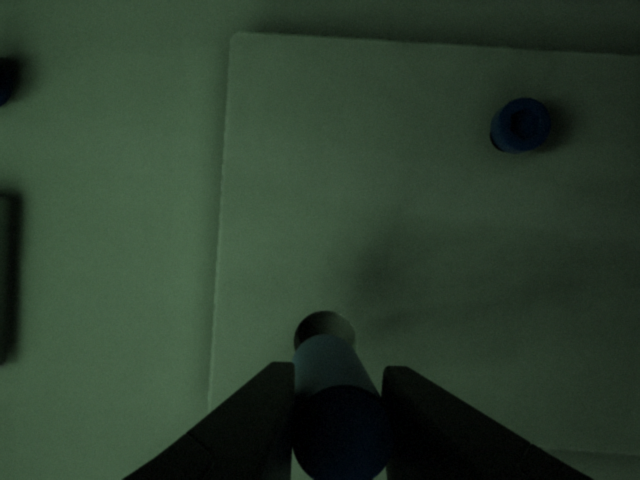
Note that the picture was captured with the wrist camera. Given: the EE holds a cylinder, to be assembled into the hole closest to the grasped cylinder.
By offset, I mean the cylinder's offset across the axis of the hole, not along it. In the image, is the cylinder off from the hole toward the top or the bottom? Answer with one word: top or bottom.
bottom
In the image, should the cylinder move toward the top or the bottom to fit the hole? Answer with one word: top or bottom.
top
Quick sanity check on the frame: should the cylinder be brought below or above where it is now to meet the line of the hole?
Above
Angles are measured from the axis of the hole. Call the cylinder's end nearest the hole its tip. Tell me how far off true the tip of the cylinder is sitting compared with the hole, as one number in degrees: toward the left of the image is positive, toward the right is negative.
5°
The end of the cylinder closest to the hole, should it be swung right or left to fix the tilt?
It should be swung right.
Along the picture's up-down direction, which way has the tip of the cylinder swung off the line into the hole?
Downward
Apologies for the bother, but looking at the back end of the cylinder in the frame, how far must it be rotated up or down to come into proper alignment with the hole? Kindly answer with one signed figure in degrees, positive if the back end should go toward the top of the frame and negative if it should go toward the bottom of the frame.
-3°
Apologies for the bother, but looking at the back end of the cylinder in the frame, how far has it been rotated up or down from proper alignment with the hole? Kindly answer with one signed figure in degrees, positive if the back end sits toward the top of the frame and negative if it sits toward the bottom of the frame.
+3°
